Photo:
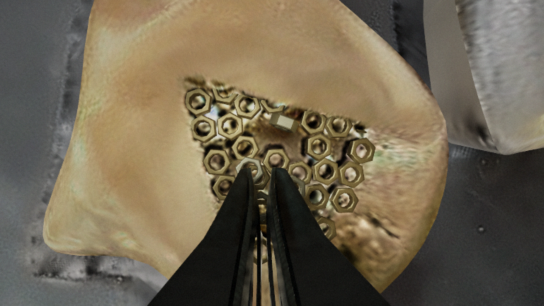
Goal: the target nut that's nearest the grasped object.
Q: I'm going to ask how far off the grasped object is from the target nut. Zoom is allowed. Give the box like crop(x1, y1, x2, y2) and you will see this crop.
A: crop(210, 150, 310, 250)
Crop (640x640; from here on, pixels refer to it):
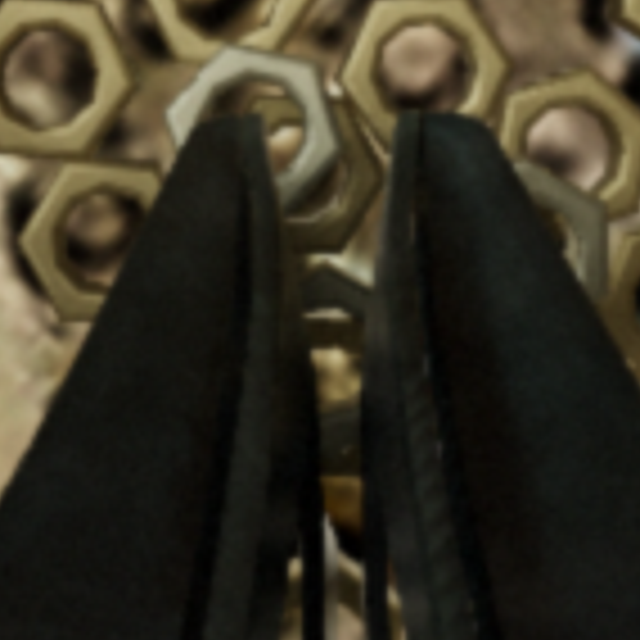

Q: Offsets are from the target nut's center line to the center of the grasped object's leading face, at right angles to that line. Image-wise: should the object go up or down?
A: Down

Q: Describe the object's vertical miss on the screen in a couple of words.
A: Too far up

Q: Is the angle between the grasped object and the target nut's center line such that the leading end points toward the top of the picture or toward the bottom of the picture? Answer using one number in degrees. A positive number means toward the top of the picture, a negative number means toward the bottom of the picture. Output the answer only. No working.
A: 0
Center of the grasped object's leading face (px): [328, 351]
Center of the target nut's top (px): [328, 398]
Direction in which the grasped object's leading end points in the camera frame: [-0.03, 0.03, 1.00]

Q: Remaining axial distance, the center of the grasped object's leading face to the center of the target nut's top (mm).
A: Can't tell exactly from nearly end-on: about 0 to 6 mm. A side view would settle it.
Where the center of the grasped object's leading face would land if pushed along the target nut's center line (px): [326, 346]
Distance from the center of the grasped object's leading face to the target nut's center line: 2.6 mm
